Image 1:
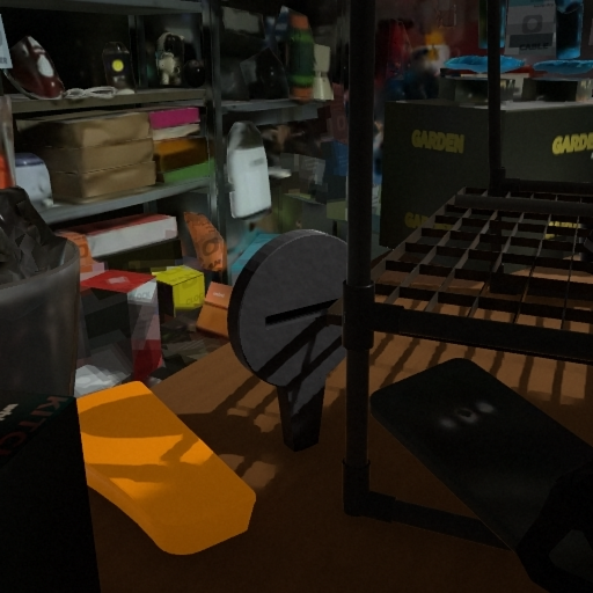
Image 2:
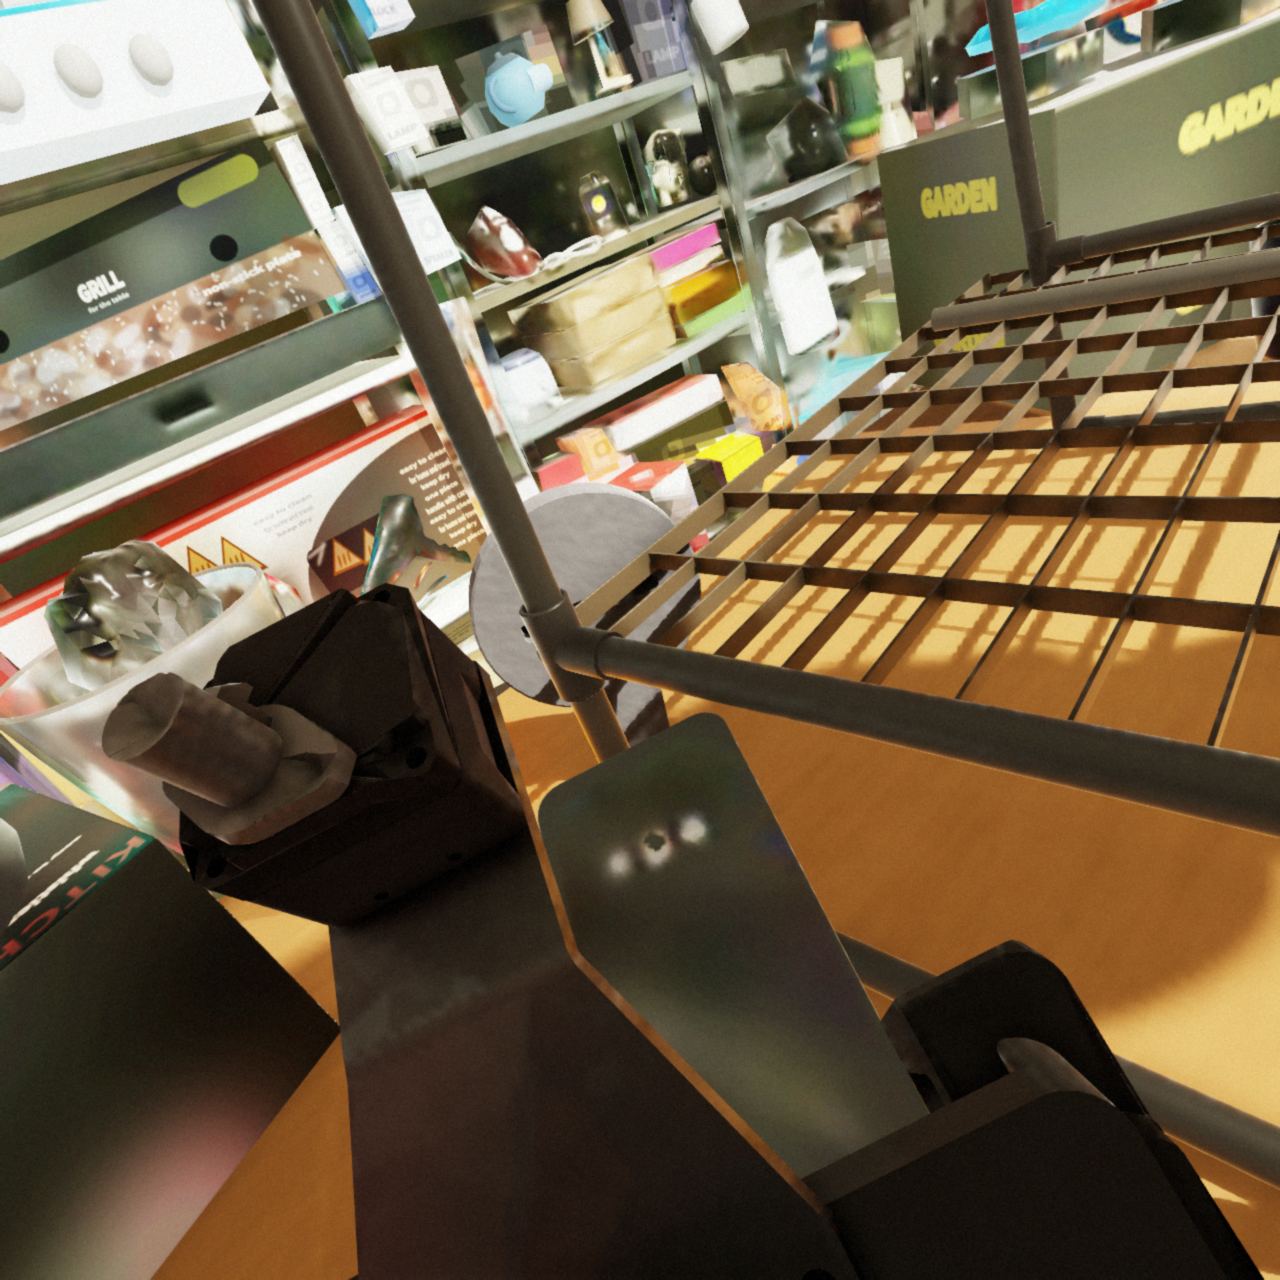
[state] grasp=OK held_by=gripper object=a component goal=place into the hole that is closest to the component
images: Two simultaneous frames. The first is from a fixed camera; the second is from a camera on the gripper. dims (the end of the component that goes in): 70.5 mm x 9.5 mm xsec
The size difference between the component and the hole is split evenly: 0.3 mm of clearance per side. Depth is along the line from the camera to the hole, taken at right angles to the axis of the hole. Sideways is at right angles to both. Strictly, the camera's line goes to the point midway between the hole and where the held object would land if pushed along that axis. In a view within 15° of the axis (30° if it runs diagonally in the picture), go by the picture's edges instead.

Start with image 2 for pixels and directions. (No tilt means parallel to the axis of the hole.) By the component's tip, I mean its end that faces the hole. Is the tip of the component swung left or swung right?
It's swung right.
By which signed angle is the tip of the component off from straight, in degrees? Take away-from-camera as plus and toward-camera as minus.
-8°
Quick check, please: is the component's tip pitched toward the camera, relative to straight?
Yes
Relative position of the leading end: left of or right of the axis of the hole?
Left
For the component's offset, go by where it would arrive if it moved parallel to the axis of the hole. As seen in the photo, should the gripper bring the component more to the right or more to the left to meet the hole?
It should bring it more to the right.
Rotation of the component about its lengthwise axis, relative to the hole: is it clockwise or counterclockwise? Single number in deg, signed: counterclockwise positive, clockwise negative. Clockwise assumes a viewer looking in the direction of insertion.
8
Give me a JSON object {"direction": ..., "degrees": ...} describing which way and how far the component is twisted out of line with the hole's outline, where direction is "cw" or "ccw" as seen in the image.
{"direction": "ccw", "degrees": 8}
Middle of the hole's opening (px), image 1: [307, 312]
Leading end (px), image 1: [413, 379]
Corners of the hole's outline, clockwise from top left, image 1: [265, 316], [347, 296], [346, 309], [265, 330]
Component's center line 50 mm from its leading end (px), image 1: [477, 431]
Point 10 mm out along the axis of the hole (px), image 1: [316, 317]
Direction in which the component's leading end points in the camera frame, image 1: [-0.50, -0.43, 0.75]
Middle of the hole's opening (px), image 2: [590, 606]
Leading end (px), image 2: [628, 756]
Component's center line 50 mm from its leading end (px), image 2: [669, 877]
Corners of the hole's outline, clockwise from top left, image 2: [519, 627], [653, 567], [660, 585], [527, 644]
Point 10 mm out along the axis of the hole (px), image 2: [595, 614]
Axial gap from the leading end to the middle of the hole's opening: 120.4 mm
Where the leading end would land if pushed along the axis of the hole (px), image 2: [561, 616]
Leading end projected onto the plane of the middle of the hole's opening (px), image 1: [290, 315]
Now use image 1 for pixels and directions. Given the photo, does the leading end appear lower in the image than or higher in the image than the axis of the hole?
Lower
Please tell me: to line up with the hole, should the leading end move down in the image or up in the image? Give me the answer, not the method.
Up
